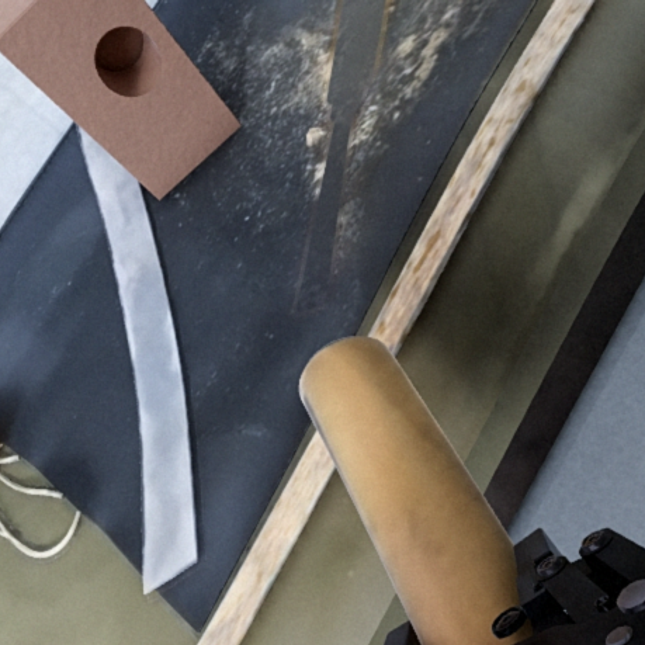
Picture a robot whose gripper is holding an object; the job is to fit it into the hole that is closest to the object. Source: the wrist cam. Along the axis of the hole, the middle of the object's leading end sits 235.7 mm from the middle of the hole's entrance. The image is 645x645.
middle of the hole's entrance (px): [129, 62]
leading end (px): [342, 368]
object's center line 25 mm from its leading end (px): [372, 422]
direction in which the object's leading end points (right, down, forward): [-0.41, -0.72, 0.55]
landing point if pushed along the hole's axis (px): [128, 63]
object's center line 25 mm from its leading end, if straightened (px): [380, 422]
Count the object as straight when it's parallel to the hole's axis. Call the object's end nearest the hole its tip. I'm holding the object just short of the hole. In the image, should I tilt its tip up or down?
Up
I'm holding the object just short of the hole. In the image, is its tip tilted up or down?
Down
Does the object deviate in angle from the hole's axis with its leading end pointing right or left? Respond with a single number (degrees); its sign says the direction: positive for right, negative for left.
+6.0
